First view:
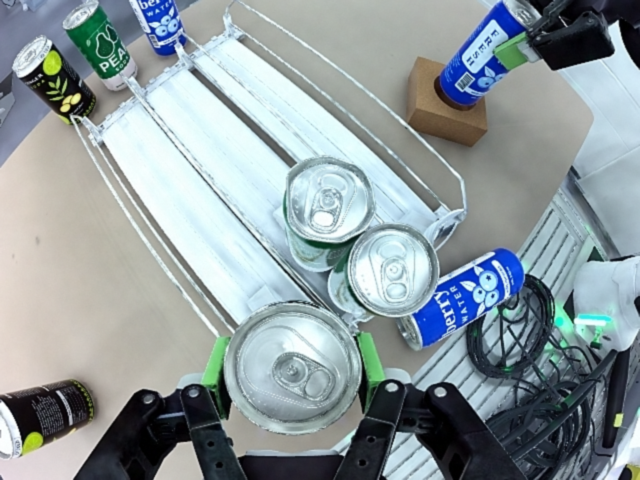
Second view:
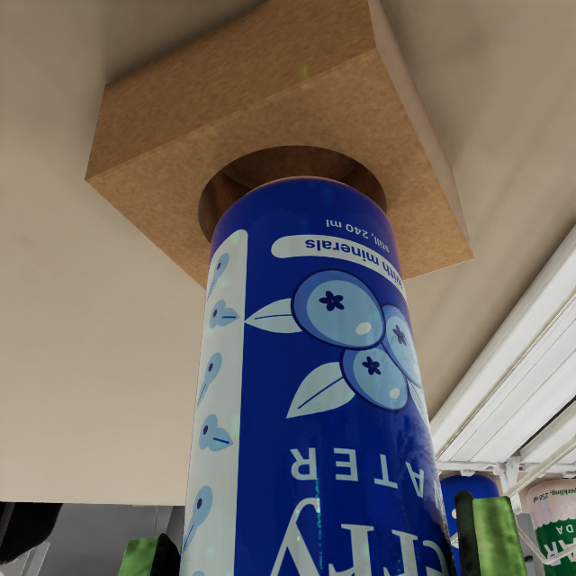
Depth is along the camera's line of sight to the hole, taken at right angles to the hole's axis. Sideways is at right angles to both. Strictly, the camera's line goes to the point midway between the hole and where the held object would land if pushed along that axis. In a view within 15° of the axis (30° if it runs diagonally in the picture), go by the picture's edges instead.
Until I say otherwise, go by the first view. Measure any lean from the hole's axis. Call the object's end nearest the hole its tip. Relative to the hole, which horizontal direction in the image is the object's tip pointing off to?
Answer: Left

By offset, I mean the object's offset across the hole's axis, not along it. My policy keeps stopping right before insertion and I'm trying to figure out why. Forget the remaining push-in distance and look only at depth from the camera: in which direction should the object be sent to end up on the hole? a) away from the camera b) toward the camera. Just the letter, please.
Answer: a

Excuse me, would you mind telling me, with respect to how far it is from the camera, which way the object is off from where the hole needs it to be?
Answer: Too near the camera
